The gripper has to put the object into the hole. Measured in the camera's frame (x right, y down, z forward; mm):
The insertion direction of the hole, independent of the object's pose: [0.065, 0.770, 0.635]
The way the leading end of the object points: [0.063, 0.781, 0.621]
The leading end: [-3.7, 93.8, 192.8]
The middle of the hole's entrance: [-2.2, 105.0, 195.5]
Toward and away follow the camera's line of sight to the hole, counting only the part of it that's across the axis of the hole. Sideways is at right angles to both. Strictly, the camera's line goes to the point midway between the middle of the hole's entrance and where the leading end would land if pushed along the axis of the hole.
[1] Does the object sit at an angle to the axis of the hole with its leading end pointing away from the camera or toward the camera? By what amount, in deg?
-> toward, 1°

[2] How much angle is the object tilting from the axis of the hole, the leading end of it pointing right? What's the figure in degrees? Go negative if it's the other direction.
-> 0

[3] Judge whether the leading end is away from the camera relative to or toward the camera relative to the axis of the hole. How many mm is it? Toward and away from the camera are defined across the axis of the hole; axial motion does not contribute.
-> away, 5.0 mm
